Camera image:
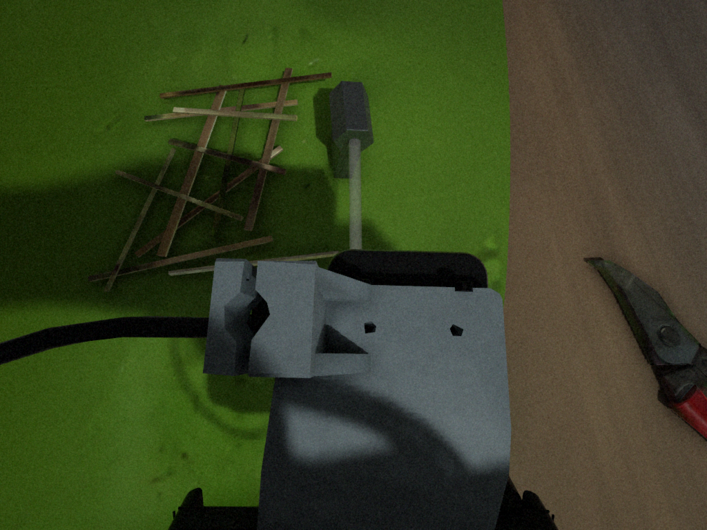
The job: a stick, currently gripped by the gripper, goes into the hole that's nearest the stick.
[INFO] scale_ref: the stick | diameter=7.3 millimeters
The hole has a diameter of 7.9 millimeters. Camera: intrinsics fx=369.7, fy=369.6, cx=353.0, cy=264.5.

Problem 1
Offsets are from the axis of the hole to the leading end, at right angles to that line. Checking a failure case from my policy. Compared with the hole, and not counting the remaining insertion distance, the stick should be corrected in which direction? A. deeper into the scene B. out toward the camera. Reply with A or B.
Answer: A
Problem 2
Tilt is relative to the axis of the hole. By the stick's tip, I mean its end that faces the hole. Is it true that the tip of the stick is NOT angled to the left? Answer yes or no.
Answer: yes
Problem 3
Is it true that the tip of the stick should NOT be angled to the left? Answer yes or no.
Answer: no
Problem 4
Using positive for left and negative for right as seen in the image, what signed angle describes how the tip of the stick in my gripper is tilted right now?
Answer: -5°
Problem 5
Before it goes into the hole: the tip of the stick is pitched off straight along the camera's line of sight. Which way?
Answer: Toward the lens
